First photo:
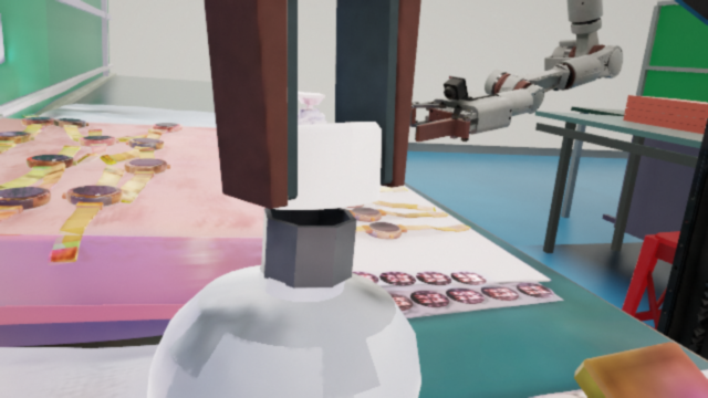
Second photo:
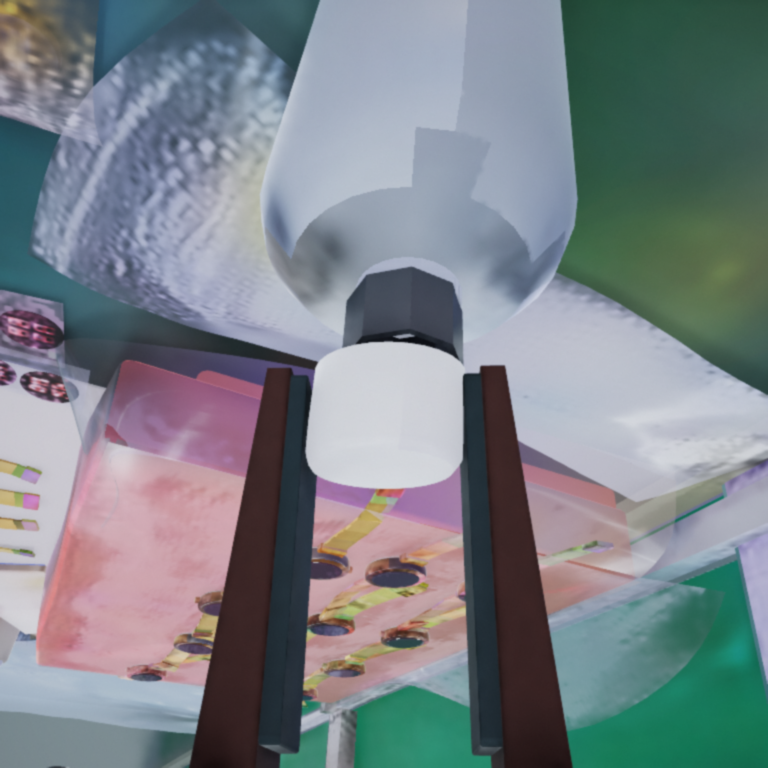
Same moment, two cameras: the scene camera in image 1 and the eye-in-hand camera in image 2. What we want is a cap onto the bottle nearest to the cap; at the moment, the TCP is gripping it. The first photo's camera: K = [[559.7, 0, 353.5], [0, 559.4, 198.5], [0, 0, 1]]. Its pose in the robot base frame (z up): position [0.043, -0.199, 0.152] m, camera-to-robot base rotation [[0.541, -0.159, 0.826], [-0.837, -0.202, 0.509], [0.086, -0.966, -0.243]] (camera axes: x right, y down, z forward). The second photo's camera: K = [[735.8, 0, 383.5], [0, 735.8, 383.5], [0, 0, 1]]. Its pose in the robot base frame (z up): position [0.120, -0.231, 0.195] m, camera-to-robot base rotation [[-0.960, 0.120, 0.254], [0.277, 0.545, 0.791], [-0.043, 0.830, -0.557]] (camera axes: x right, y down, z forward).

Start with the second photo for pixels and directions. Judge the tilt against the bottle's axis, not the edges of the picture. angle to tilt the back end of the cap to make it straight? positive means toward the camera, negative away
+11.0°

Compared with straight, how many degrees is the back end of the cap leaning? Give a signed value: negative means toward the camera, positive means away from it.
+11.0°

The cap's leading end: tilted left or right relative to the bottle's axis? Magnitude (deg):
1.3° left

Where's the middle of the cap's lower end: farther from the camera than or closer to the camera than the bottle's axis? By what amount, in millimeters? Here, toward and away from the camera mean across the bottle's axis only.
2.1 mm closer

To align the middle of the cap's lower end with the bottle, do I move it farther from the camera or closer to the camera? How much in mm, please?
2.1 mm farther
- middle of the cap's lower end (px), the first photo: (323, 201)
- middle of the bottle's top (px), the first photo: (309, 214)
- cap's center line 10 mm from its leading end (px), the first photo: (321, 161)
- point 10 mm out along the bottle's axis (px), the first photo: (312, 174)
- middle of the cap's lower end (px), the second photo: (390, 374)
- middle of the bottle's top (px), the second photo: (403, 366)
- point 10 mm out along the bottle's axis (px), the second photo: (401, 410)
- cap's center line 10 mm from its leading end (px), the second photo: (389, 425)
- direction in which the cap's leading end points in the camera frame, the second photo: [0.02, -0.92, 0.39]
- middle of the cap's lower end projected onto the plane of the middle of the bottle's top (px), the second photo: (390, 359)
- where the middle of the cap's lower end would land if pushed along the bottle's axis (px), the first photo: (322, 215)
